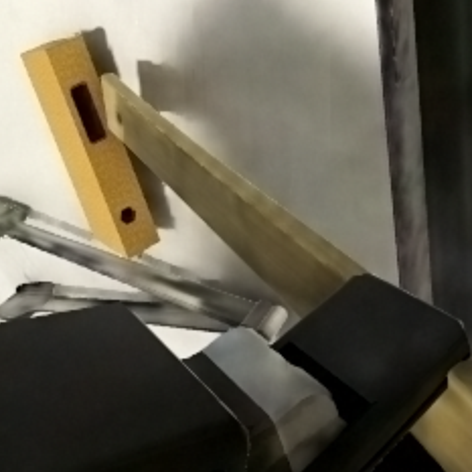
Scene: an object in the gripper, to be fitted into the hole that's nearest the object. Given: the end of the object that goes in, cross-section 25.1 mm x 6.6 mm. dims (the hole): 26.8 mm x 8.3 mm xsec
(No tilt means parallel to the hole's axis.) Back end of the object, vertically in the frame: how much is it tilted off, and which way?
14°, down

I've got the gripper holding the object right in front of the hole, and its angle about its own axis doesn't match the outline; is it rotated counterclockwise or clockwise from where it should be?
It's rotated 9° clockwise from where it should be.

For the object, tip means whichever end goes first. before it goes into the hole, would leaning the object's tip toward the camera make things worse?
no

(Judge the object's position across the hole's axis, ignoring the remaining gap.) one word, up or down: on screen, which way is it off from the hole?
up

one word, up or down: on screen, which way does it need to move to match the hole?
down

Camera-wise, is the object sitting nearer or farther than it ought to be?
farther

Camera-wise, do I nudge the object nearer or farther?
nearer
